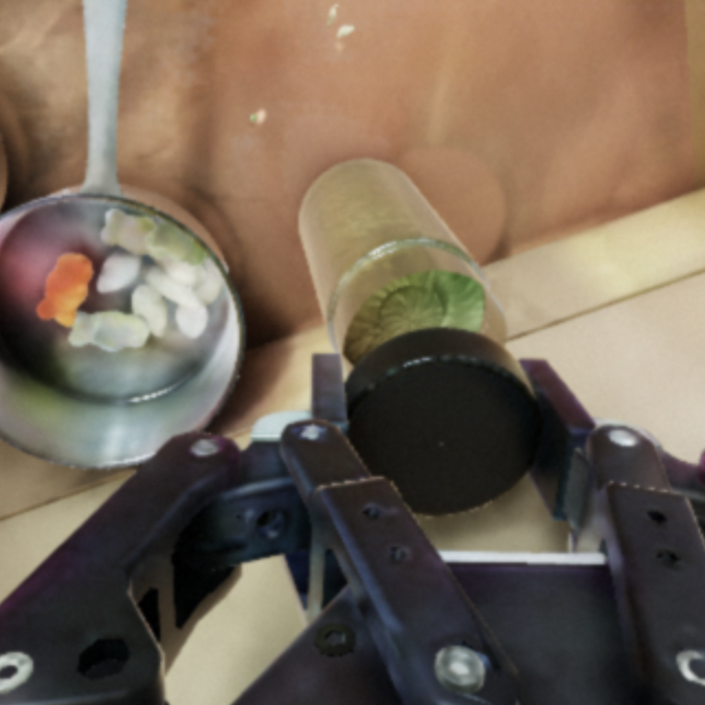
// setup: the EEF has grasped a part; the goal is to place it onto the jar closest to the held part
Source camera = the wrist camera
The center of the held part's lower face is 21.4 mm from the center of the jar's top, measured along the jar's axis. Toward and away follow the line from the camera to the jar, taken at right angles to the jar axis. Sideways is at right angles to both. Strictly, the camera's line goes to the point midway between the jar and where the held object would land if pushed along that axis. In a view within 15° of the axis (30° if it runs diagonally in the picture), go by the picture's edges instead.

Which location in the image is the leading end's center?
(433, 409)

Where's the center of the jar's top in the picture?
(412, 320)

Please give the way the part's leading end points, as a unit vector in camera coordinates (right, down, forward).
[-0.02, -0.48, 0.88]

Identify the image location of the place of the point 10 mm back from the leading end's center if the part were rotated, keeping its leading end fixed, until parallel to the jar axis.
(445, 435)

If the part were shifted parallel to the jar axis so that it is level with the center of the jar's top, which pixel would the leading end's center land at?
(410, 360)

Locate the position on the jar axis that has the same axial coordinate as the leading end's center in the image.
(435, 366)

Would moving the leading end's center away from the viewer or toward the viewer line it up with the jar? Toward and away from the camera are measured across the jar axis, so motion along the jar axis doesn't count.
toward

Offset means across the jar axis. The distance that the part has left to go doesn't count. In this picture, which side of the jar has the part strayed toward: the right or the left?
It has strayed toward the left.
